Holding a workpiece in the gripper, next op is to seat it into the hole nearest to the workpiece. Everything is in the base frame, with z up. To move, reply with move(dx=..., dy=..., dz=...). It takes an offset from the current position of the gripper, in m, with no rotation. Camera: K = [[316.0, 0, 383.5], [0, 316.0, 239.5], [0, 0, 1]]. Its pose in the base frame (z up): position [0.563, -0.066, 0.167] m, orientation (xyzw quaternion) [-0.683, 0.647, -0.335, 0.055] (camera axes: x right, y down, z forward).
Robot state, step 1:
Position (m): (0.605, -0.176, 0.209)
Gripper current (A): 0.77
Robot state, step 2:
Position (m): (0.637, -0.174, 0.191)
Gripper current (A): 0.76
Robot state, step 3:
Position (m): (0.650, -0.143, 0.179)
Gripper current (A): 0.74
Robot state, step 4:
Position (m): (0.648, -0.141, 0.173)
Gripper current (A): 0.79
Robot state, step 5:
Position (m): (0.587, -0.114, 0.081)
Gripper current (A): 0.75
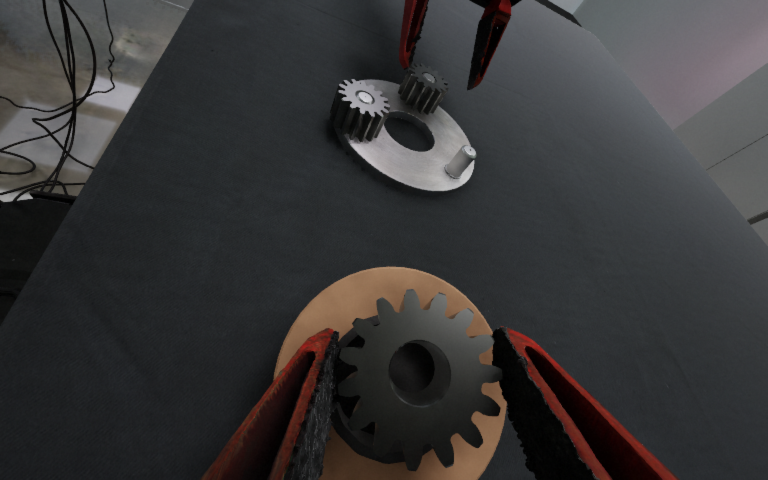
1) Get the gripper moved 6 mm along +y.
move(dx=0.000, dy=0.006, dz=0.000)

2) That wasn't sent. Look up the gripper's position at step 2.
(0.637, -0.174, 0.191)

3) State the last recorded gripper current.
0.75 A

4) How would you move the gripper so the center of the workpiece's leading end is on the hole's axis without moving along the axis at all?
move(dx=-0.006, dy=0.003, dz=-0.003)
